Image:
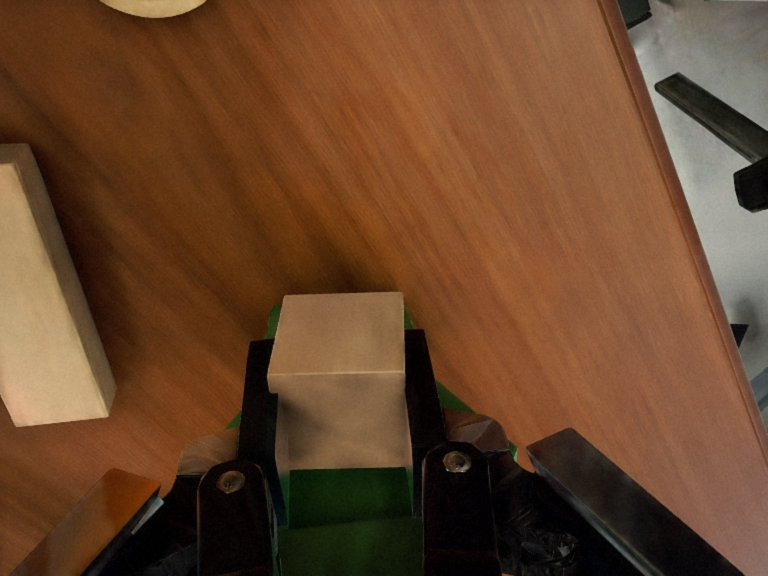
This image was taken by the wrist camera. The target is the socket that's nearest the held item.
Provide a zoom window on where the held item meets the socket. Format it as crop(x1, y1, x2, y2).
crop(200, 286, 490, 576)
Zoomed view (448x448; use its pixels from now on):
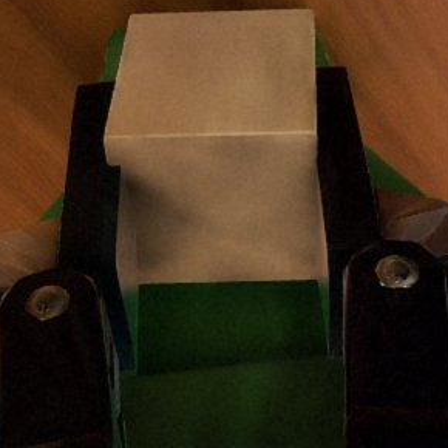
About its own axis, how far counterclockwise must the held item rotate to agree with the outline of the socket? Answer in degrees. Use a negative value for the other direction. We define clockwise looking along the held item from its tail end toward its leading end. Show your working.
Across its leading end, its midline runs from [139, 213] to [319, 209]
Matched to the socket, that would run from [139, 220] to [318, 202]
So it's rolled about 6° clockwise
Answer: 6
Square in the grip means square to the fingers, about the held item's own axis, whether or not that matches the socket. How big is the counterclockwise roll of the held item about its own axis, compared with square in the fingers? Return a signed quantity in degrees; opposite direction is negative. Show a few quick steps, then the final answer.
Across its leading end, its midline runs from [139, 213] to [319, 209]
Square in the fingers, that would run from [139, 219] to [318, 203]
So it's rolled about 5° clockwise
Answer: -5
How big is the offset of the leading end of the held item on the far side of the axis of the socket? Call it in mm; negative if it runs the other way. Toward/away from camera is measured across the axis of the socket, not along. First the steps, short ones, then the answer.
Leading end at [229, 211], socket at [230, 275]
Gap along the axis ≈ 10.4 mm
Pushed straight in, it lands at [234, 257]
Its miss has a component of 18.1 px away from the camera
Scale that way ≈ 4.78 px/mm
Offset = 18.1 / 4.78 = 3.8 mm
Answer: 3.8
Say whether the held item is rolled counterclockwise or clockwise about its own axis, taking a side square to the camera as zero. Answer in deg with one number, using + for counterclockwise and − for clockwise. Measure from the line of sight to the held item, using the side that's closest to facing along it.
-7
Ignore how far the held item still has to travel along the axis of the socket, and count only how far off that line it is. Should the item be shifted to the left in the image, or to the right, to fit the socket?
It should be shifted to the left.
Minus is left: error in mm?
0.9 mm
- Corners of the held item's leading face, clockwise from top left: [150, 151], [317, 146], [320, 282], [127, 286]
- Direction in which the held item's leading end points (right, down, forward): [0.04, 0.83, 0.56]
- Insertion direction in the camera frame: [0.05, 0.82, 0.58]
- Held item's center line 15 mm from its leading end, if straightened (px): [221, 140]
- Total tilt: 1 deg
